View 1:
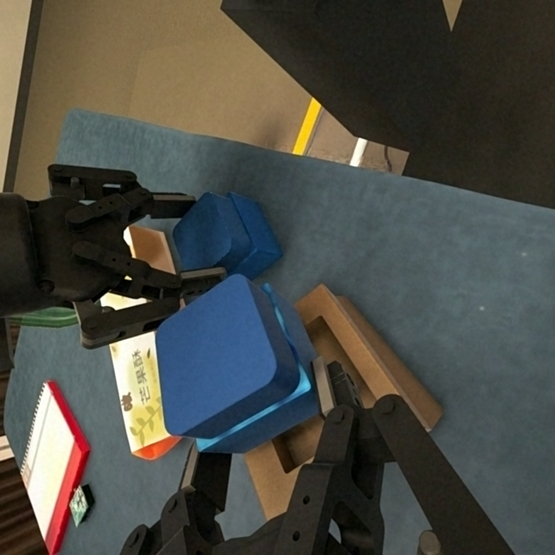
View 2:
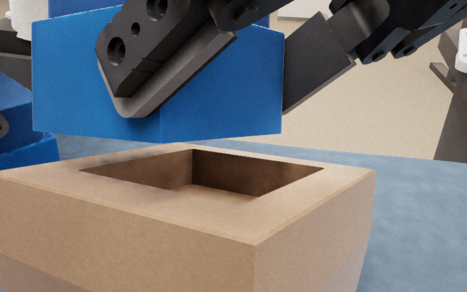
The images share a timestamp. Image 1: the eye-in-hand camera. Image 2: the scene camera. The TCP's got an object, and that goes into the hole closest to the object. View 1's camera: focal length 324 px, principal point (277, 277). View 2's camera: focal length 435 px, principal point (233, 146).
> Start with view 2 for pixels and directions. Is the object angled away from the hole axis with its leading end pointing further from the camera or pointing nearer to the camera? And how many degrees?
3° nearer

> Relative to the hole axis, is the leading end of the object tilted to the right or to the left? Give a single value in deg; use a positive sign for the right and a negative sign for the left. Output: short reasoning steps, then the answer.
Leading end at (162, 132)
10 mm back along its center line: (162, 104)
If it were straight, that would be at (162, 104)
The difference has a component of 0.4 px to the left
At about 2.83 px/mm, that's 0.4 / 2.83 = 0.1 mm
Its back end leans asin(0.1 / 10) = 1° that way, so its leading end points to the right
Final answer: +1

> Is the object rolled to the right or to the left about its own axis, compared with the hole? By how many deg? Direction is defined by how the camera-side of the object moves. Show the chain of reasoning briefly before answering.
Across its leading end, its midline runs from (85, 136) to (217, 129)
Matched to the hole, that would run from (91, 136) to (212, 129)
So it's rolled about 5° to the left
Final answer: 5° left

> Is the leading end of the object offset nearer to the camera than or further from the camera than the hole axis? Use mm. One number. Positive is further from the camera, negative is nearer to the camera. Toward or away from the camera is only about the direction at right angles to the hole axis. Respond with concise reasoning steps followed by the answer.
View 2: leading end at (162, 132), hole at (209, 169)
View 1: leading end at (270, 375), hole at (304, 388)
Let g be the gap along the axis, d the offset away from view 2's camera, and s the offset to the right in view 2
s ≈ -17.4 mm
In view 2 it looks 12.7 mm out along the axis: 0.98 g + 0.21 d + 0.01 s = 12.7
In view 1 it looks -1.7 mm across the axis (down is positive): -0.99 d + 0.11 s = -1.7
Solving: g = 13.2 mm, d = -0.2 mm
Final answer: -0.2
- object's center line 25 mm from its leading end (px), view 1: (247, 365)
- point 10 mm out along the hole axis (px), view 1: (297, 386)
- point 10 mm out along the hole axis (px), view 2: (210, 142)
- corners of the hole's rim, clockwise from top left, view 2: (75, 170), (192, 148), (326, 168), (239, 205)
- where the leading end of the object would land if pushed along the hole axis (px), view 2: (161, 168)
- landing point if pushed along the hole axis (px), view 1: (280, 378)

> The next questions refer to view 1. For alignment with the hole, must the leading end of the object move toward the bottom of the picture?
yes

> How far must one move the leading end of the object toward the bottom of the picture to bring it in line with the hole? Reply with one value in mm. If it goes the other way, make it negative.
+1.5
